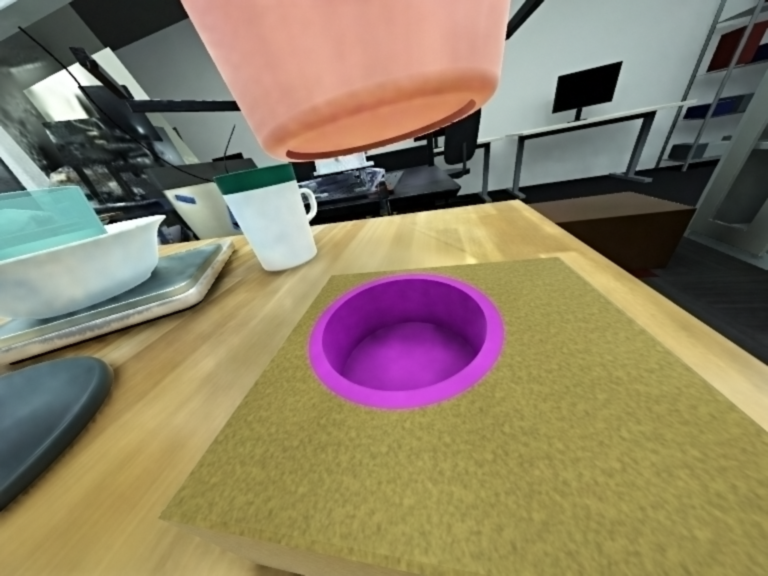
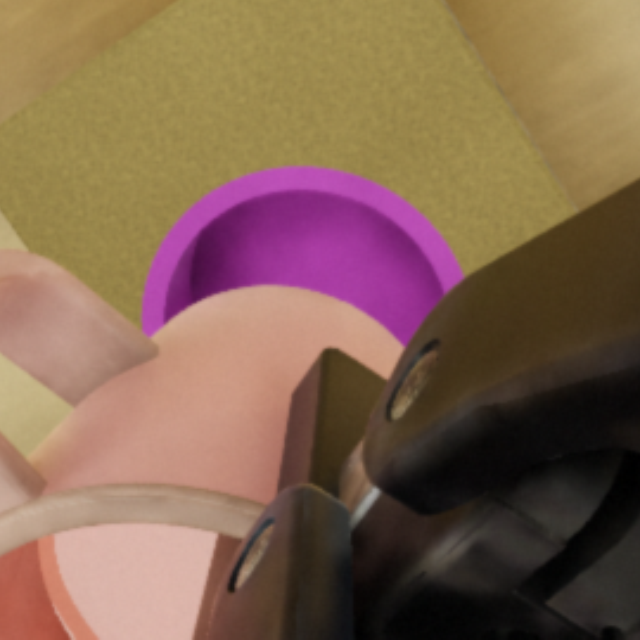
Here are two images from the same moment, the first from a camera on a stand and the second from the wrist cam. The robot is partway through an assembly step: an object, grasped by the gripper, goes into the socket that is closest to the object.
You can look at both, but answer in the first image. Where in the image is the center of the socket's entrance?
(400, 318)
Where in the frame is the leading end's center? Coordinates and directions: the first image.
(377, 136)
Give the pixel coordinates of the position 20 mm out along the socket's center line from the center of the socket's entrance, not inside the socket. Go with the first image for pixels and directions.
(392, 270)
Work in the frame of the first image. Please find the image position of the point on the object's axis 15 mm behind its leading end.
(359, 44)
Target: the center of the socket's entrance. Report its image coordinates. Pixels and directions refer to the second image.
(304, 329)
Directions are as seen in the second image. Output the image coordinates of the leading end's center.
(282, 424)
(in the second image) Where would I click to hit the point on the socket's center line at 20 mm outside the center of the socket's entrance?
(292, 366)
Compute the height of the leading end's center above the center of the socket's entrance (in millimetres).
56 mm
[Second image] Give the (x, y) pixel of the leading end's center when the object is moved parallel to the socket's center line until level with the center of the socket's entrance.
(316, 305)
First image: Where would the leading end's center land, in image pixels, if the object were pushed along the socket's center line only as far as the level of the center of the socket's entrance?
(407, 327)
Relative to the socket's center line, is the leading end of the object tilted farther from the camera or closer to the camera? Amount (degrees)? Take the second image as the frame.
closer, 6°
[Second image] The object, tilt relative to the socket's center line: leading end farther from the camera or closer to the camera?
closer
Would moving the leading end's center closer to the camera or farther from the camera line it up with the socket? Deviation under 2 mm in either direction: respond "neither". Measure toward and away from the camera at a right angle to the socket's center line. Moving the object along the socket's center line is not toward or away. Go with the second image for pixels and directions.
farther
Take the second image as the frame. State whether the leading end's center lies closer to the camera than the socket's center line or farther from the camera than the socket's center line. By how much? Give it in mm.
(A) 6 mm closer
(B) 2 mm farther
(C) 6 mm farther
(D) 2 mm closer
A
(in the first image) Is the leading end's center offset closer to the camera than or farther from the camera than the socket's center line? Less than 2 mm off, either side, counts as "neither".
closer
